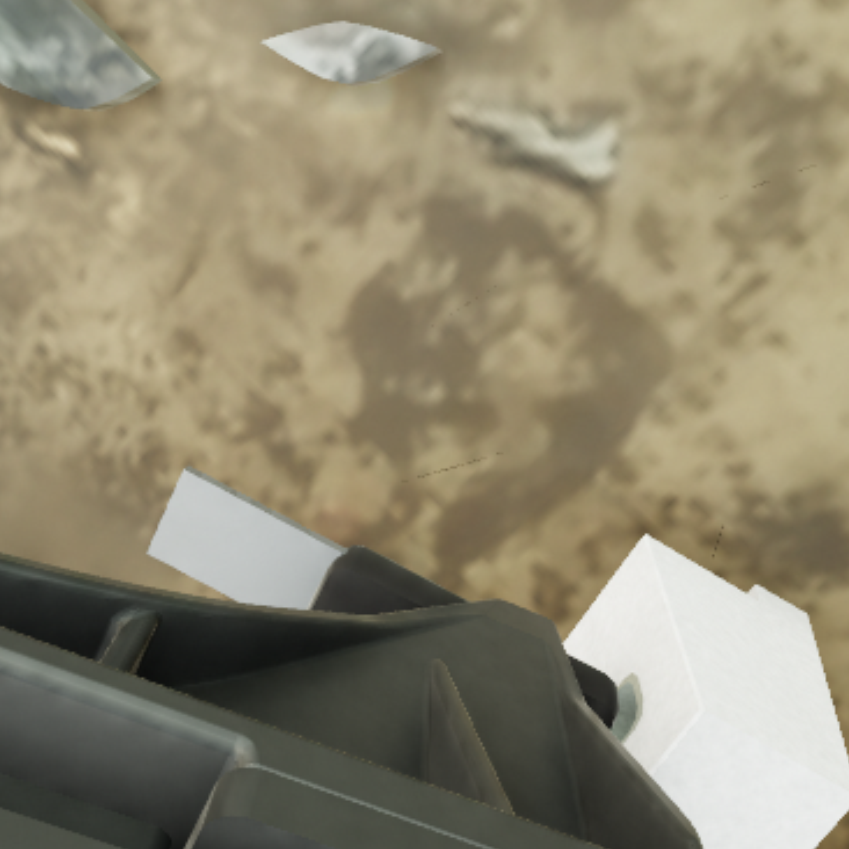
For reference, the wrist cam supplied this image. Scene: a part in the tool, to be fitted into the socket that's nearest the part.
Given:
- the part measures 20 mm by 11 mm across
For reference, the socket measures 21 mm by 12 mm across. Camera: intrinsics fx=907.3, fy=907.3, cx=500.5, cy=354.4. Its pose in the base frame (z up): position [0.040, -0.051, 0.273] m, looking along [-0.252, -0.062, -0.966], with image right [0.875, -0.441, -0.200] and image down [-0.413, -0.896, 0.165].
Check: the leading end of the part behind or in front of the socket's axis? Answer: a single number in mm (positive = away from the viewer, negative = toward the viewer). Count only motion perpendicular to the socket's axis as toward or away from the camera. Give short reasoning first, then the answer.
Leading end at [600, 738], socket at [601, 737]
Gap along the axis ≈ 1.8 mm
Pushed straight in, it lands at [608, 742]
Its miss has a component of 8.0 px toward the viewer
Scale that way ≈ 2.48 px/mm
Offset = 8.0 / 2.48 = 3.2 mm
So: -3.2
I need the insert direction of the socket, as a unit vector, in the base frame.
[0.49, -0.84, -0.23]
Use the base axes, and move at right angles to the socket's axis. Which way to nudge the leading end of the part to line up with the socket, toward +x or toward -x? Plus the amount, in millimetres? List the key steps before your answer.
Move toward the bottom of the picture ≈ -0.2 mm, along [-0.67, -0.53, 0.52]
Move away from the viewer ≈ 3.2 mm, along [-0.56, -0.10, -0.82]
x: -0.2 × -0.67 + 3.2 × -0.56 = -1.7 mm
So: -x, 1.7 mm
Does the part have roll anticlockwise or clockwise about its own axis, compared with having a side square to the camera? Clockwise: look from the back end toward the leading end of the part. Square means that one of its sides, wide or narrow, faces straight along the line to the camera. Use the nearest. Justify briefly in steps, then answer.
Across its leading end, its midline runs from [575, 776] to [624, 699]
Square to the camera, that would run from [578, 788] to [620, 689]
So it's rolled about 32° clockwise
So: Clockwise
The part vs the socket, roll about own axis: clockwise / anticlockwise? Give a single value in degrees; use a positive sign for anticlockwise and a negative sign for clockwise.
-1
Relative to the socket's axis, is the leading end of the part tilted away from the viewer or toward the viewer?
Toward
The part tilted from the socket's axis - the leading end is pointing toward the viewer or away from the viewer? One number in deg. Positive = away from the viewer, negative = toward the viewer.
-9
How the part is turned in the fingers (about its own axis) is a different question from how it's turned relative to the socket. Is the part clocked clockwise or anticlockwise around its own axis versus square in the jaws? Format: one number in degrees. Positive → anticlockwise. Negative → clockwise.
+1
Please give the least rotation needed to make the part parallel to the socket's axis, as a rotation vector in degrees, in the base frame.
[6, 5, -6]
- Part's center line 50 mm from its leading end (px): [348, 605]
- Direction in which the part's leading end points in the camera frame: [0.88, 0.47, -0.01]
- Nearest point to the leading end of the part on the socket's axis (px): [593, 733]
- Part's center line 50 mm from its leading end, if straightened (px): [352, 603]
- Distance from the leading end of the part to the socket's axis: 3.2 mm
